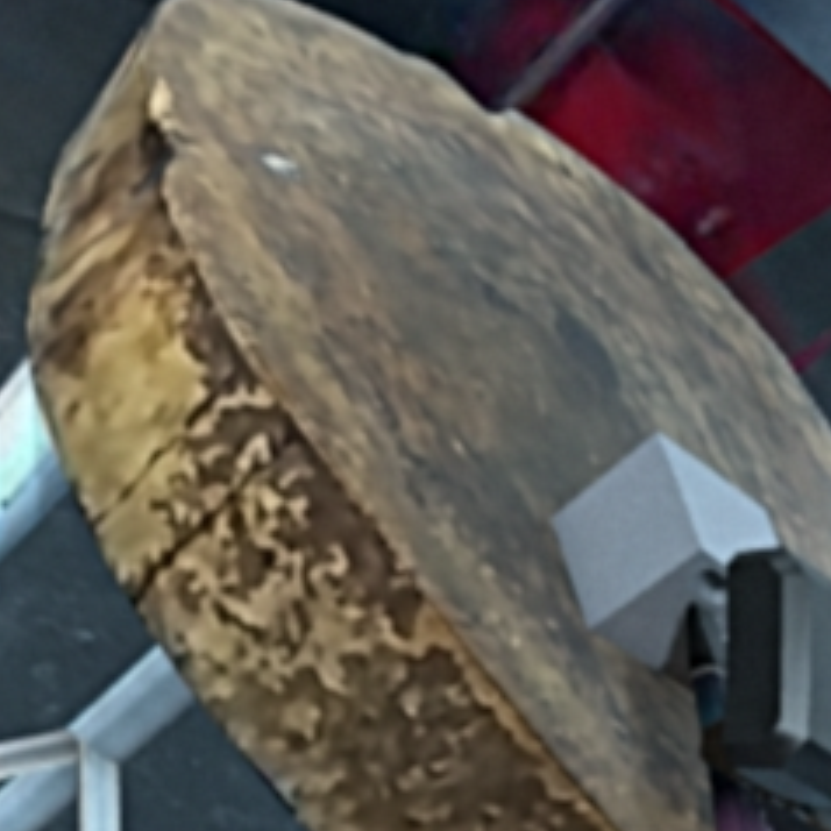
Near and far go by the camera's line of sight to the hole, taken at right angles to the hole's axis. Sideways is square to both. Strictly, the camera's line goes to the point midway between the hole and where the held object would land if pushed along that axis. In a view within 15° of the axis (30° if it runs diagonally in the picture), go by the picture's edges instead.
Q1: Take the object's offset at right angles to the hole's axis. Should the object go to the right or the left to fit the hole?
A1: It should go to the right.

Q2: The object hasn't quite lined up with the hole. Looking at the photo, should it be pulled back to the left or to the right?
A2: It should be pulled back to the right.

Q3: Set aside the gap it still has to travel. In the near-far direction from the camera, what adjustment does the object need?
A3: Move it nearer the camera.

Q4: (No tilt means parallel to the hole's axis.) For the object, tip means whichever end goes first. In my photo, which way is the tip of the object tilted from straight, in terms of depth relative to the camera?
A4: Toward the camera

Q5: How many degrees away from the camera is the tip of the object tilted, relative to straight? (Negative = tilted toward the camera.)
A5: -4.1°

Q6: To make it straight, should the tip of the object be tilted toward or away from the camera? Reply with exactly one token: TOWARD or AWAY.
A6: AWAY

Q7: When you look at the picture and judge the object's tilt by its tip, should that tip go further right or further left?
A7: The tip should go further left.

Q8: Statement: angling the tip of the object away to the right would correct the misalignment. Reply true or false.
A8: false
